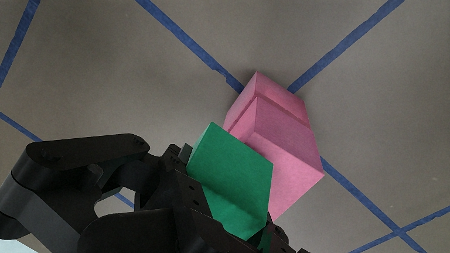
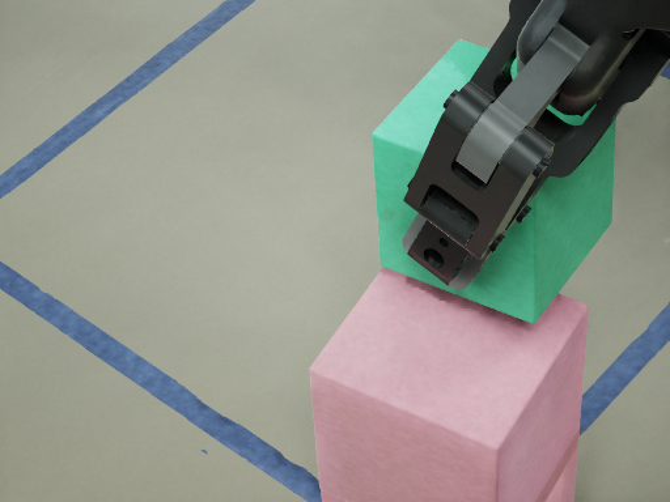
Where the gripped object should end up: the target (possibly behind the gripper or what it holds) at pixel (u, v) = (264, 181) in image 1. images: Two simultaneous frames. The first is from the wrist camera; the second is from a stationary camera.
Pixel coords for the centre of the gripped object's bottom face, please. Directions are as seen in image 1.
(222, 165)
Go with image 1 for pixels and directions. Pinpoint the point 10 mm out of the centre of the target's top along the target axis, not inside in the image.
(263, 191)
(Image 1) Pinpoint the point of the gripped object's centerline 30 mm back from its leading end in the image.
(210, 197)
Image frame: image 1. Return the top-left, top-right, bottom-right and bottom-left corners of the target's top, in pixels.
(253, 131), (326, 175), (272, 223), (208, 187)
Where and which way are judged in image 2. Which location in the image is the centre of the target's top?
(450, 335)
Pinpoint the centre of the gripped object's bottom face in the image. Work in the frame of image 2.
(496, 244)
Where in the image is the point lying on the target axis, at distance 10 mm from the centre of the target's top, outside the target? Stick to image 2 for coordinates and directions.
(450, 312)
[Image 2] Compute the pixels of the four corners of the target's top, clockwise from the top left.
(406, 232), (591, 304), (498, 450), (306, 368)
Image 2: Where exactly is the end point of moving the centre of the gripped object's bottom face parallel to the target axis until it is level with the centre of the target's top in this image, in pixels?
(496, 257)
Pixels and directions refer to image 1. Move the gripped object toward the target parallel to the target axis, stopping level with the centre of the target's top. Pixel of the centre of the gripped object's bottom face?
(223, 161)
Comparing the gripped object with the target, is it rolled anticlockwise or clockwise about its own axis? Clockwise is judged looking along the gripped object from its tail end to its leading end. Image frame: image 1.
clockwise
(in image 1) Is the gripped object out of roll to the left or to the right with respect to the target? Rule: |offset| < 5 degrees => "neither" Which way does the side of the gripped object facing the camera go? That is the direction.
neither
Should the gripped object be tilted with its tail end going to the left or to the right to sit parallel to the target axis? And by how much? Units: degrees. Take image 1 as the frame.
right, 5 degrees
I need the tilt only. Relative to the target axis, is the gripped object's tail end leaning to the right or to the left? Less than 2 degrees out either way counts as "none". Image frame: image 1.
left
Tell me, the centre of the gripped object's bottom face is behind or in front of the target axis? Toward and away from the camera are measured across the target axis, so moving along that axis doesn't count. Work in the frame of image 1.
in front
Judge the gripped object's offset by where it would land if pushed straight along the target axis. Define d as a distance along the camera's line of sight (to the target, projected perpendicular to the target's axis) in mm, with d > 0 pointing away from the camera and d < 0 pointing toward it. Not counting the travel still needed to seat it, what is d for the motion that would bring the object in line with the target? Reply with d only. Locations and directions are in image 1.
13.4
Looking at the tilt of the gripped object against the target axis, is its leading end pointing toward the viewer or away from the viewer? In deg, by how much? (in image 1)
toward, 1 degree
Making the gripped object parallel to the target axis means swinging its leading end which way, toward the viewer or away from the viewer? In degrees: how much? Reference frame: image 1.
away, 1 degree
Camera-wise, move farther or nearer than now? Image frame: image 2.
Nearer
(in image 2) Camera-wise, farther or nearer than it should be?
Farther
